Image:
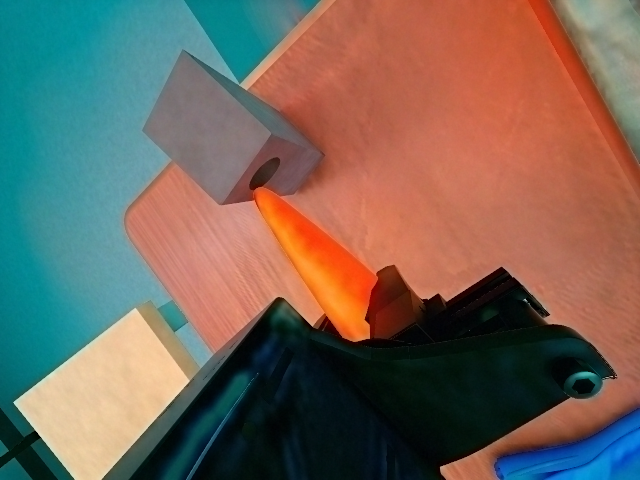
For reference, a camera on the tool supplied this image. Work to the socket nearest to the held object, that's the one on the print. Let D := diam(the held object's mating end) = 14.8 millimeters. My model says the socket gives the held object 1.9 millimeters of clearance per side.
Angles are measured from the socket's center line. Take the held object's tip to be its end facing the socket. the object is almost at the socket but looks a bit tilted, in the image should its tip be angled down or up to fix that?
its tip should be angled down.

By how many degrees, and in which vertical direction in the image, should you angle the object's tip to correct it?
4° down

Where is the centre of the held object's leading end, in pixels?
(256, 189)

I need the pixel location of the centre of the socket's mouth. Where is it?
(265, 174)

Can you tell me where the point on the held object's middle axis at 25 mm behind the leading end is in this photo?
(294, 232)

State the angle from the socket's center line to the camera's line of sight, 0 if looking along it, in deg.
70

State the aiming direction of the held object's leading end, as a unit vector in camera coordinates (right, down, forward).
[-0.67, -0.74, 0.04]

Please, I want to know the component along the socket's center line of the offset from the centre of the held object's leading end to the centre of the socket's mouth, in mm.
2.1

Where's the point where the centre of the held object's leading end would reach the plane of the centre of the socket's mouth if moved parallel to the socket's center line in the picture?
(252, 186)

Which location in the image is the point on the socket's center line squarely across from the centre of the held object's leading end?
(268, 177)
